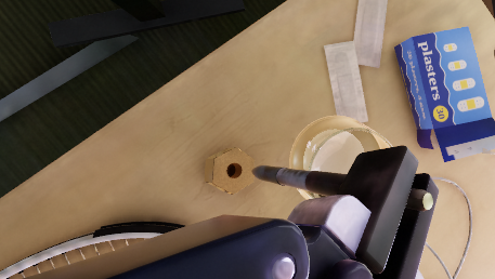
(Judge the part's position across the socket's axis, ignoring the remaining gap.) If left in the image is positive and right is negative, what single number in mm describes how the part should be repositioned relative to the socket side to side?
-3.8 mm

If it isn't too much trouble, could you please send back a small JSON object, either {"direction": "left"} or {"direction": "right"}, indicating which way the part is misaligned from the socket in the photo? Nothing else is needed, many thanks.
{"direction": "left"}

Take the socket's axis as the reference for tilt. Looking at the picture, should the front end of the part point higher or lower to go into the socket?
lower

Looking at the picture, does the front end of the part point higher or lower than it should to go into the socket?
higher

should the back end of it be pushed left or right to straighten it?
left
